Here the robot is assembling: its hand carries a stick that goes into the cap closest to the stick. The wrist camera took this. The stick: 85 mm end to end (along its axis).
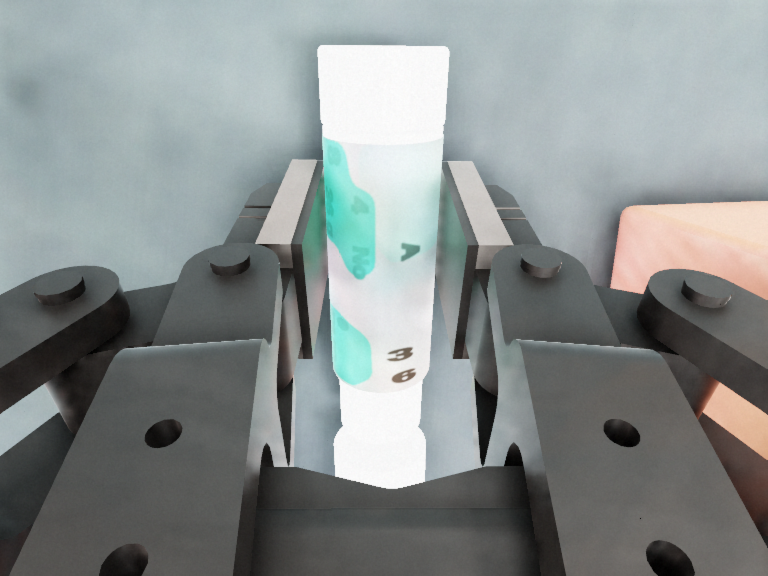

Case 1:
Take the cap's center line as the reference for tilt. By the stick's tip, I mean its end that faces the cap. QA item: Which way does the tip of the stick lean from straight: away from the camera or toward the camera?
The tip leans 7° away from the camera.
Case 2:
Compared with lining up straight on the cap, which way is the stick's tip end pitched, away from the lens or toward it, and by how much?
Away from the lens, 7°
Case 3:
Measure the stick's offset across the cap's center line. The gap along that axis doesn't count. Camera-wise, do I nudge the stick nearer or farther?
nearer
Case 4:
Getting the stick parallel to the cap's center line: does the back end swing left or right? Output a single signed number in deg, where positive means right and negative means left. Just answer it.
-1
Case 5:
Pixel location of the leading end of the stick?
(380,415)
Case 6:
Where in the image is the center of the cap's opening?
(379,440)
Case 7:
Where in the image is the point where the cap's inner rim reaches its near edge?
(380,468)
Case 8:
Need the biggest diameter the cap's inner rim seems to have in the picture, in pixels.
80 px
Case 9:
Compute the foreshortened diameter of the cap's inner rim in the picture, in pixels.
51 px
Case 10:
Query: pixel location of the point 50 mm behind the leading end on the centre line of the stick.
(382,231)
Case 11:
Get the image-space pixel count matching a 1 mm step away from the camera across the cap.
2.5
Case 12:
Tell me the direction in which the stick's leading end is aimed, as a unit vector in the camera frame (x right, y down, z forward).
[-0.01, 0.89, 0.45]
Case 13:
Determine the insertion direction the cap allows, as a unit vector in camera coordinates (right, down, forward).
[0.01, 0.94, 0.34]
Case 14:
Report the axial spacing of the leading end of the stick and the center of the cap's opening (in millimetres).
5.8 mm
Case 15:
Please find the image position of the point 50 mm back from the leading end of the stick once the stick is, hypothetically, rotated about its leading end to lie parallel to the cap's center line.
(377,224)
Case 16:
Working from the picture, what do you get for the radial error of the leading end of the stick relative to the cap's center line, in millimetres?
2.3 mm
